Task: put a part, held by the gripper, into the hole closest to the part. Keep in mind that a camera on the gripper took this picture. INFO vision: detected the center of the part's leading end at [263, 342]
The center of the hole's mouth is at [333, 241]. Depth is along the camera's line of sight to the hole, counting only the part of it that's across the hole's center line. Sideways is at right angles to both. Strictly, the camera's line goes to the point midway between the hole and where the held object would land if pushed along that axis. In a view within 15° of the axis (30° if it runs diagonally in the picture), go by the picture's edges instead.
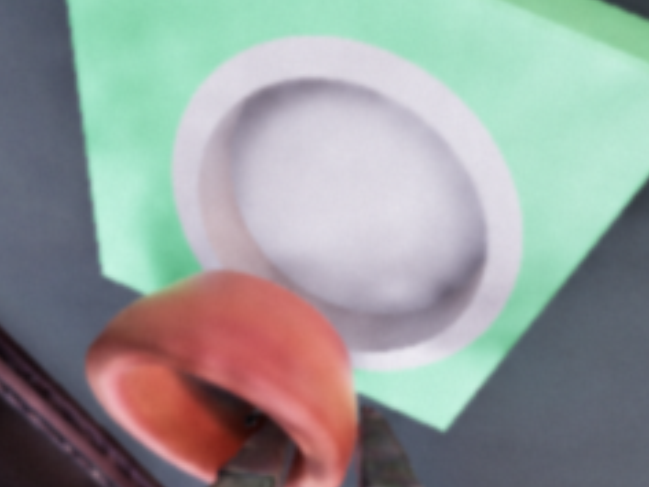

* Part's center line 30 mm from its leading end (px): [213, 429]
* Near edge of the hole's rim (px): [415, 112]
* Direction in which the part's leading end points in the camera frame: [0.35, -0.77, 0.53]
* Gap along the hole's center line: 1.00 cm
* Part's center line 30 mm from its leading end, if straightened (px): [211, 423]
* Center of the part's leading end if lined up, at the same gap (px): [318, 265]
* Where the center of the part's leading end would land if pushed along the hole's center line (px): [277, 319]
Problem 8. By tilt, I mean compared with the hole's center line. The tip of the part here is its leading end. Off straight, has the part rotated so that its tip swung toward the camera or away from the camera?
Toward the camera
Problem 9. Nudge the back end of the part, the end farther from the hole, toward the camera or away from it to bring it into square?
Toward the camera
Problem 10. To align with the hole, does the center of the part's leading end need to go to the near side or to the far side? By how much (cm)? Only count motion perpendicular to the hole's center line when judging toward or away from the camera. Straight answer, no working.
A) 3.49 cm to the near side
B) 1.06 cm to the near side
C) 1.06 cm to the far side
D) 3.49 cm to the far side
A
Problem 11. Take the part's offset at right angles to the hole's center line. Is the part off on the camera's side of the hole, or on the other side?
the other side
